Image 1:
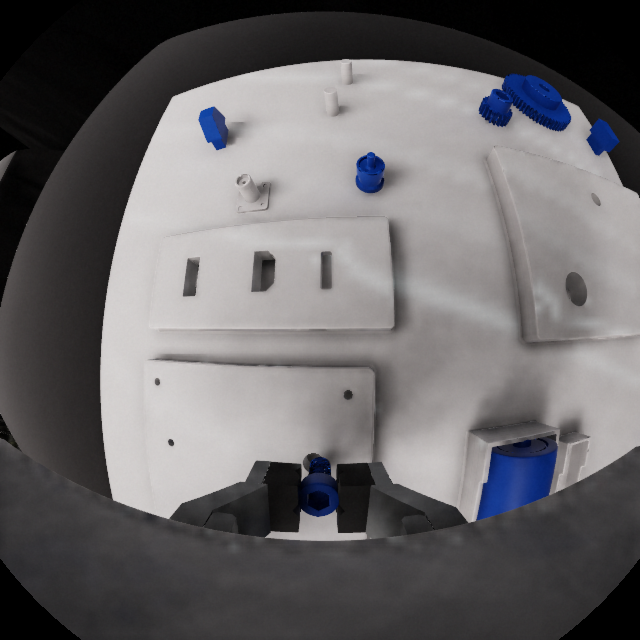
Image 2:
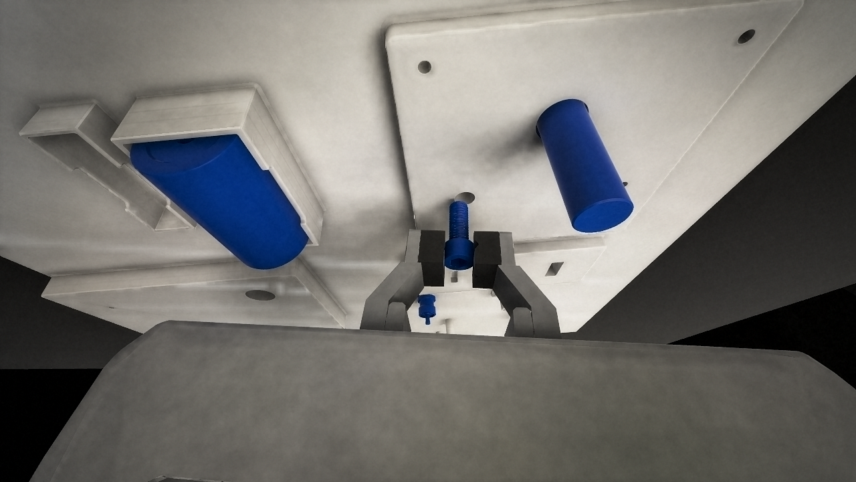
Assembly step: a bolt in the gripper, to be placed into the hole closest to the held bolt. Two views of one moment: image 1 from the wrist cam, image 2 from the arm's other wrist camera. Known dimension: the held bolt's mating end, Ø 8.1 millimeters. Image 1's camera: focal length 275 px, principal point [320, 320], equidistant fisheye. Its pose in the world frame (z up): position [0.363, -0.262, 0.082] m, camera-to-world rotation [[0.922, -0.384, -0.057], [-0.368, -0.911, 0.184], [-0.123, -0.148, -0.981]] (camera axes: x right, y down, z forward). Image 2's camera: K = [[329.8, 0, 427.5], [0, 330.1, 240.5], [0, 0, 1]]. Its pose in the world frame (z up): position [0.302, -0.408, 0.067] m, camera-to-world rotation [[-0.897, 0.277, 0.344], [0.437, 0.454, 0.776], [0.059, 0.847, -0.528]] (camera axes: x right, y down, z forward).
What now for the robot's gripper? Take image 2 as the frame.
Swing the bolt's back end 6 degrees right and 2 degrees farther from the camera, pivoting on its leading end. Shift the bolt 3.0 mm right. Then slide it straight in.

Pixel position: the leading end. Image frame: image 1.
[320, 465]

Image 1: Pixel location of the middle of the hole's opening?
[313, 463]

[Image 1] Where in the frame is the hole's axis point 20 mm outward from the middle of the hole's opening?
[305, 483]

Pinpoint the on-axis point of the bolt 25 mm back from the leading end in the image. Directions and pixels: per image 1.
[318, 495]

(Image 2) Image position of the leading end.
[458, 207]

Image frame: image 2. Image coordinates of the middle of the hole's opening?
[464, 199]

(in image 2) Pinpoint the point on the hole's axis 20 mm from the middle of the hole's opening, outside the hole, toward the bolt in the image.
[470, 236]

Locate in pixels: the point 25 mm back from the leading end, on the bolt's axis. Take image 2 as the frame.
[458, 256]

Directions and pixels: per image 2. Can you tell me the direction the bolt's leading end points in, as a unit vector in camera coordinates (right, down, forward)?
[0.05, -0.84, 0.54]

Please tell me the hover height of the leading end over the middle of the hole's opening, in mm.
3.6 mm

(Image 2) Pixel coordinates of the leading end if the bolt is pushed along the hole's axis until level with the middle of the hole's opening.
[457, 200]

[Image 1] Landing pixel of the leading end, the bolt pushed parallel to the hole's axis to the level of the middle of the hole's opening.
[321, 462]
